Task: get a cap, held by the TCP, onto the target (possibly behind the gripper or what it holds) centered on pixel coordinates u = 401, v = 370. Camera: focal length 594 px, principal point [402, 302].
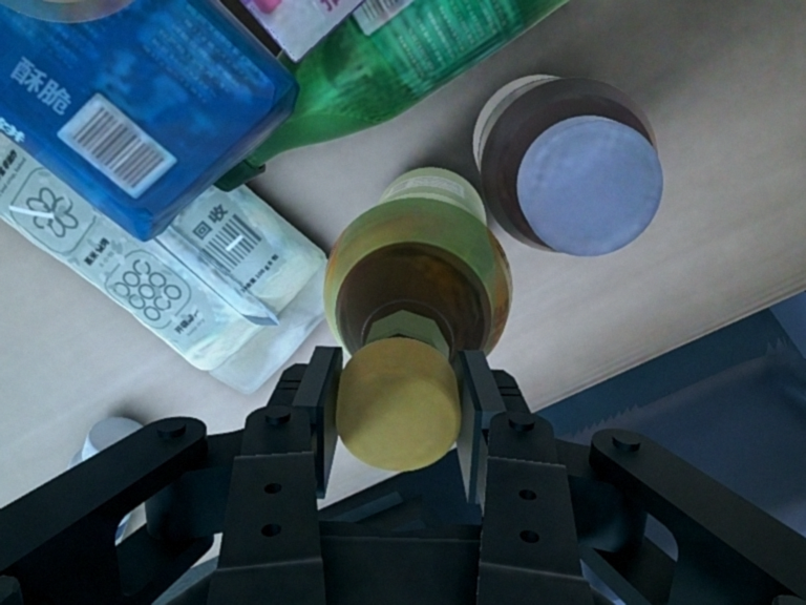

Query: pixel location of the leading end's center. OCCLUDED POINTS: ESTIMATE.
[398, 386]

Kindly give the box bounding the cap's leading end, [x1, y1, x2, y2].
[339, 335, 456, 434]

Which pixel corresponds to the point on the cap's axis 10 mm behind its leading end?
[398, 409]

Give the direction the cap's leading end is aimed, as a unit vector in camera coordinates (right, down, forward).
[-0.01, -0.43, 0.90]

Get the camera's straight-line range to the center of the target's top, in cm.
16.7 cm

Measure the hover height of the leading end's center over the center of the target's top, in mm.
10.0

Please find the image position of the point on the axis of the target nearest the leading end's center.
[397, 388]

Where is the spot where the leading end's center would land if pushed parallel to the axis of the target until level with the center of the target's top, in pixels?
[401, 368]

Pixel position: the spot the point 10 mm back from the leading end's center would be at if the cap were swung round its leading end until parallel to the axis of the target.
[393, 407]

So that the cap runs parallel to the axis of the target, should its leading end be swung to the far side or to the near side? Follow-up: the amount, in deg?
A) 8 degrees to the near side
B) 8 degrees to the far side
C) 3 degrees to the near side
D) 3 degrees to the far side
D
